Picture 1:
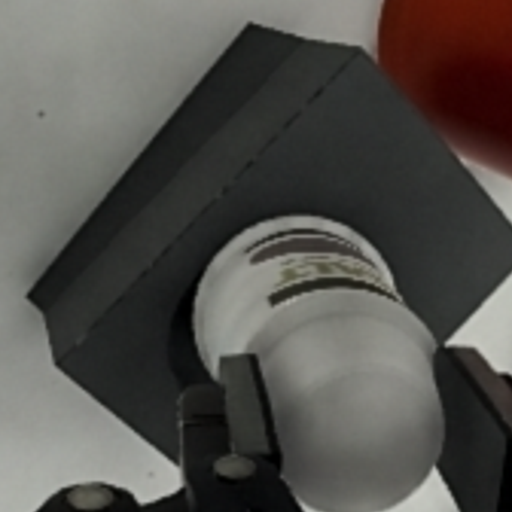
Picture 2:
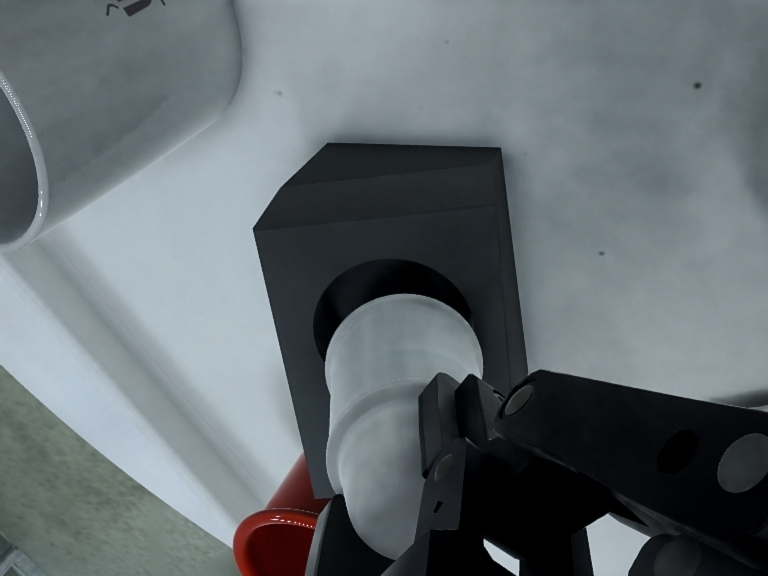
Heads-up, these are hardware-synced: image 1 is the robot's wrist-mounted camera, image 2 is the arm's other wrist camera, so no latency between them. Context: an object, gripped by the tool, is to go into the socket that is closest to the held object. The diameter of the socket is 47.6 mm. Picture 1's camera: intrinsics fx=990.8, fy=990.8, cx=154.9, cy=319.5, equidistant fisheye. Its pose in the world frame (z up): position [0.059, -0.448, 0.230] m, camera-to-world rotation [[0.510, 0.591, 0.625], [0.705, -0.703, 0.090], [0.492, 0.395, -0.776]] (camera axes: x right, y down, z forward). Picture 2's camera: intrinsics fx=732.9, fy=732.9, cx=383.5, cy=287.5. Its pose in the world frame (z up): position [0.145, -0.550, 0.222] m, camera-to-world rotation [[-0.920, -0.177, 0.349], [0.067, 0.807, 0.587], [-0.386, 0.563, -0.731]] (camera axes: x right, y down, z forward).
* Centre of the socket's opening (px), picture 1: (269, 341)
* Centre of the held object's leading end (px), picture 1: (295, 315)
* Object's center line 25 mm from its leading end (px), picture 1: (315, 353)
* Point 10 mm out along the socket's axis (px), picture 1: (282, 356)
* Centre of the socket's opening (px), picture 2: (392, 332)
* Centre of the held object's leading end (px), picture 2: (403, 366)
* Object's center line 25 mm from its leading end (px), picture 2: (407, 408)
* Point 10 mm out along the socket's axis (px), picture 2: (390, 349)
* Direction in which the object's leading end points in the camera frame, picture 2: [-0.02, -0.33, 0.94]
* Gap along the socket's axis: 5.7 mm
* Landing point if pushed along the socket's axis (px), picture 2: (405, 356)
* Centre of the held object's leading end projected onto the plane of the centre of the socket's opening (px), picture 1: (288, 308)

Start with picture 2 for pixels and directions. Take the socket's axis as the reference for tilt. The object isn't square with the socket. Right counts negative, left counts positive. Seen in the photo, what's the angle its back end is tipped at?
-5.0°

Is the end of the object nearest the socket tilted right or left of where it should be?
left

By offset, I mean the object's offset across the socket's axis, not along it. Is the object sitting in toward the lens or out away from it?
out

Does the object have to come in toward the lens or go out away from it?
in

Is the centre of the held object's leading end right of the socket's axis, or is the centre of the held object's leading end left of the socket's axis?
Right

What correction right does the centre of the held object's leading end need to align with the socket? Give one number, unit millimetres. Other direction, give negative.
-4.5

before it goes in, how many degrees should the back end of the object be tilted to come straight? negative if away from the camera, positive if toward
-6.9°

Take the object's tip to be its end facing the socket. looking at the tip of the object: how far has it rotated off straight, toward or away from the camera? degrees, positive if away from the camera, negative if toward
+6.9°

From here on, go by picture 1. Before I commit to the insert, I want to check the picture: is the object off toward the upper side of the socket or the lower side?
It's off toward the upper side in the picture.

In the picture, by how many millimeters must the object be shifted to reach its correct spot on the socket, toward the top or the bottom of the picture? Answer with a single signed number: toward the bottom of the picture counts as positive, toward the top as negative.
+7.8 mm
